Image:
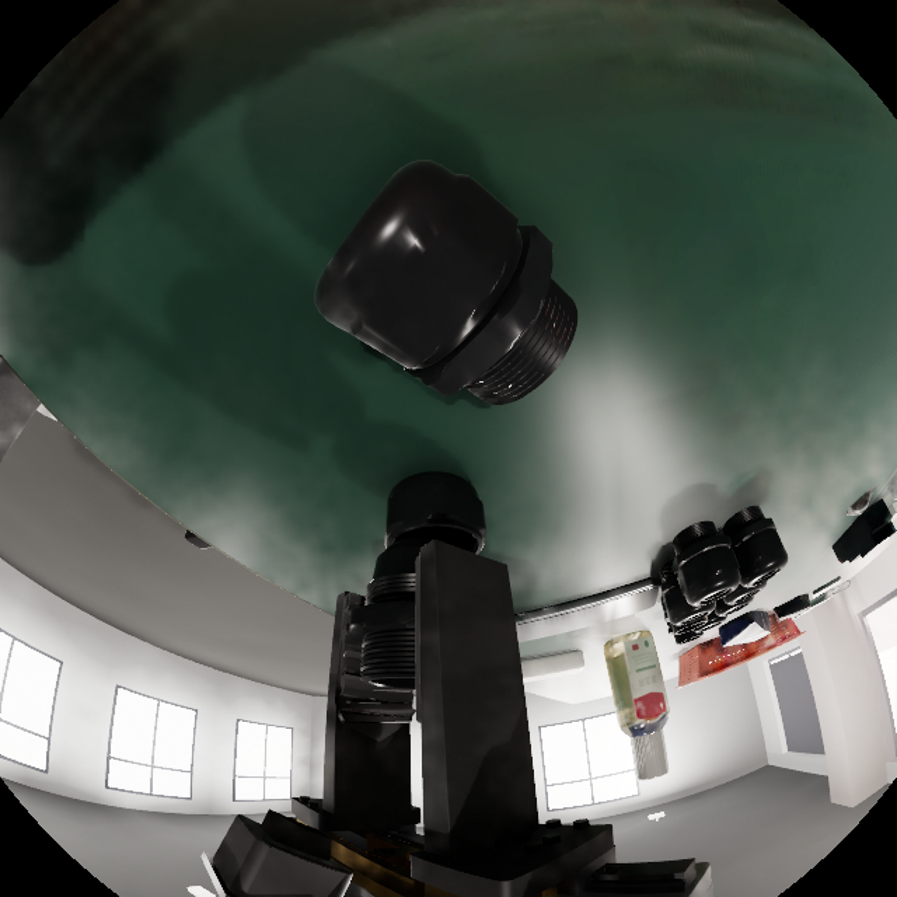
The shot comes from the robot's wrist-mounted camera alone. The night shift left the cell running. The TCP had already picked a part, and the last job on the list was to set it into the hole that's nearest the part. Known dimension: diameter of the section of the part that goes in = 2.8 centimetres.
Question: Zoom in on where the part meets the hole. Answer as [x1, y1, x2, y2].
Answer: [290, 370, 650, 730]
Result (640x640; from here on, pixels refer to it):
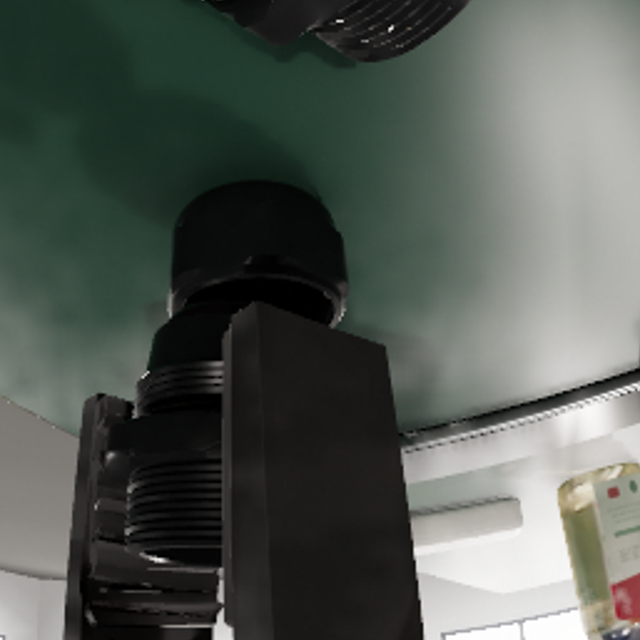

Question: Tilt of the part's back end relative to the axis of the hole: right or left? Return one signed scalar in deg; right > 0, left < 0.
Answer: -1

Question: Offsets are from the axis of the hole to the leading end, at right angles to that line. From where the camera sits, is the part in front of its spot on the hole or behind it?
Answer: in front

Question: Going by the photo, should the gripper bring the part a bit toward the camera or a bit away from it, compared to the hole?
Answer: A bit away from the camera, 13.1 mm.

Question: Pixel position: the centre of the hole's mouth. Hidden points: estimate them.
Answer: x=257, y=316

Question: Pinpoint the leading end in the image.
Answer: x=224, y=324

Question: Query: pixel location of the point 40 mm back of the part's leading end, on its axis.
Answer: x=221, y=527

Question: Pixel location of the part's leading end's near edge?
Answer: x=222, y=296

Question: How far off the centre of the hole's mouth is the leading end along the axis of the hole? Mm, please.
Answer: 8.3 mm

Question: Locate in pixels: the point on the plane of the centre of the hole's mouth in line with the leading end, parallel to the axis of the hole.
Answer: x=224, y=287

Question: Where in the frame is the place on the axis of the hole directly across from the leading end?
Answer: x=258, y=351
